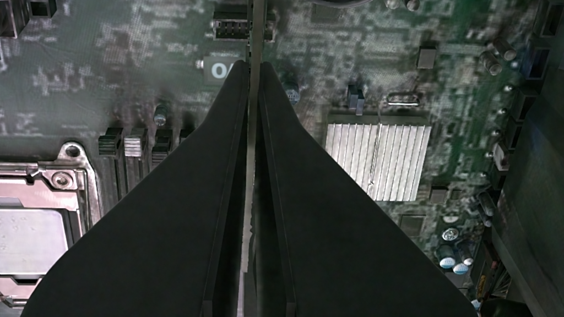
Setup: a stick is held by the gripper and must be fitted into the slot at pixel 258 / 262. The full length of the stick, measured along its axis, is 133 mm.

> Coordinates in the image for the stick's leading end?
[244, 226]

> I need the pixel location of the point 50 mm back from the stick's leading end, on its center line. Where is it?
[250, 116]

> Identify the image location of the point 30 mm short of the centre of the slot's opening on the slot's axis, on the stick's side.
[262, 186]

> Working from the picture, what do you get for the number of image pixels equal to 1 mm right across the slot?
3.2

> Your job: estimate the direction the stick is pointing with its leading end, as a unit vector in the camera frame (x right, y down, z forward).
[-0.07, 0.60, 0.79]

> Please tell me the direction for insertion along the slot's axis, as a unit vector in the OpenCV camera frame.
[-0.06, 0.83, 0.55]

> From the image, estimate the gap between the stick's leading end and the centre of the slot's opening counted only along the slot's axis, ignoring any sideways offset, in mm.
16.1 mm

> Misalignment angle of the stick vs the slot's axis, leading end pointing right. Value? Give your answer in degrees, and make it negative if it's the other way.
-1

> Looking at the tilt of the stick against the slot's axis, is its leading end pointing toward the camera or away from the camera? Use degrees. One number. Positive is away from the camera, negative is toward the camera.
19

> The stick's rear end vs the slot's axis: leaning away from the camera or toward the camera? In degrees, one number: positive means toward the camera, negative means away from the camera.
19

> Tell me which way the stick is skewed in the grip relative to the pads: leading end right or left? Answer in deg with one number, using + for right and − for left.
-1

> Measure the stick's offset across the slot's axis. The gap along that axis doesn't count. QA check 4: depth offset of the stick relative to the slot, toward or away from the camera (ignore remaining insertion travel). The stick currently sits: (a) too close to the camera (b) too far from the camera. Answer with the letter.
a

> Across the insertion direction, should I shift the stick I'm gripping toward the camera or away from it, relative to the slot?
I should shift it away from the camera.
